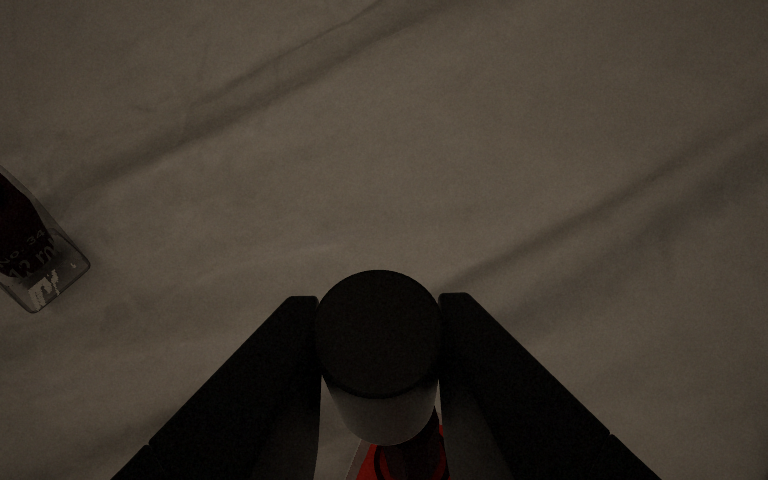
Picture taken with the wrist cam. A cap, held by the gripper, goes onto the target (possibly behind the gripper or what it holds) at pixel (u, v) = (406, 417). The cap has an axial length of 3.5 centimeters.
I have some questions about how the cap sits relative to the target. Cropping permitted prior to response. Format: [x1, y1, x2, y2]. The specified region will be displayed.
[180, 170, 490, 480]
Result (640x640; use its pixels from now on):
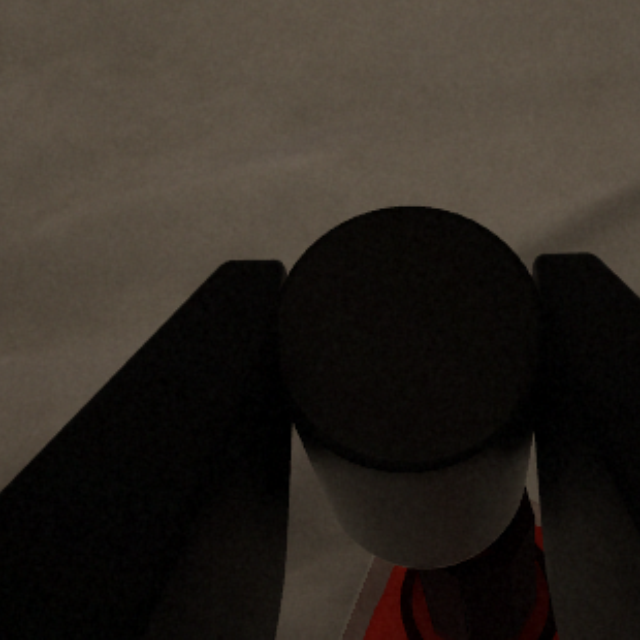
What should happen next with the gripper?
Tilt the cap's tail end 7° away from the camera, pivoting on its lower end. Move the cap 3 mm right and 2 mm away from the camera. Then push it straight on.
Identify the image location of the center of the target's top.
(467, 510)
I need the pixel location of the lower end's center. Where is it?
(424, 464)
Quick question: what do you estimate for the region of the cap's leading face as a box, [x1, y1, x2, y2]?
[322, 365, 526, 569]
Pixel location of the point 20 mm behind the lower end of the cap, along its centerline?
(415, 397)
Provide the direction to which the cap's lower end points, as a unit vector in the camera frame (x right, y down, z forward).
[0.03, 0.44, 0.90]
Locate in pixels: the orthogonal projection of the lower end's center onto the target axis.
(456, 434)
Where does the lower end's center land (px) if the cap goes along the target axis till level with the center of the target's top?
(439, 536)
